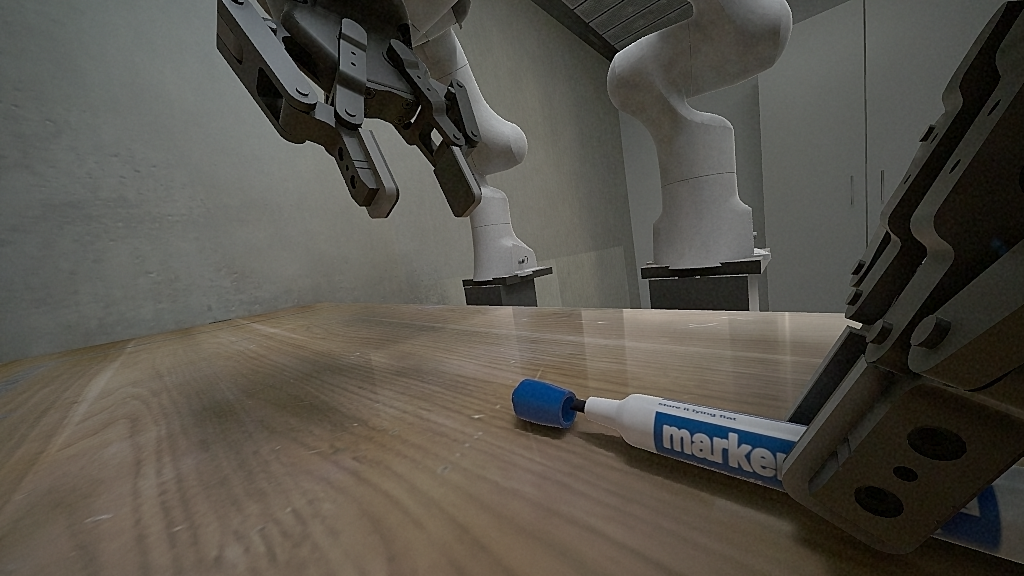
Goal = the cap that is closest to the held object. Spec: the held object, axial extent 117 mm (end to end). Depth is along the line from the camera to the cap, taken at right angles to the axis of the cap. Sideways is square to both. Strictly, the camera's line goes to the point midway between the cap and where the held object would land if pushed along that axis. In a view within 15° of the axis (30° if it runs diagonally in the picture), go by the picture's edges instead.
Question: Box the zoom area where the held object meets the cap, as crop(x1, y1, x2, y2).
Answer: crop(550, 360, 650, 460)
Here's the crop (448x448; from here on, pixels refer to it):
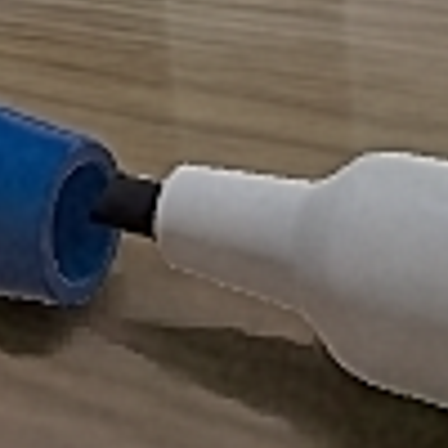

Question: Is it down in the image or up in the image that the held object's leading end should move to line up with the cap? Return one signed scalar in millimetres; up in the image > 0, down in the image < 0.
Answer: -1.7

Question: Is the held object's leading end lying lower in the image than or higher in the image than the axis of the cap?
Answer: higher
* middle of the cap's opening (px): [84, 222]
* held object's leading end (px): [91, 204]
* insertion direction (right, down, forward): [-0.75, 0.03, 0.66]
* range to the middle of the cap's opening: 14.6 cm
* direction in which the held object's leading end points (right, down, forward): [-0.75, 0.02, 0.66]
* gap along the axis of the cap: 0.8 mm
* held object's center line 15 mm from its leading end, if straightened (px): [241, 241]
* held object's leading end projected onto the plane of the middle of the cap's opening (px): [84, 202]
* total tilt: 0 deg
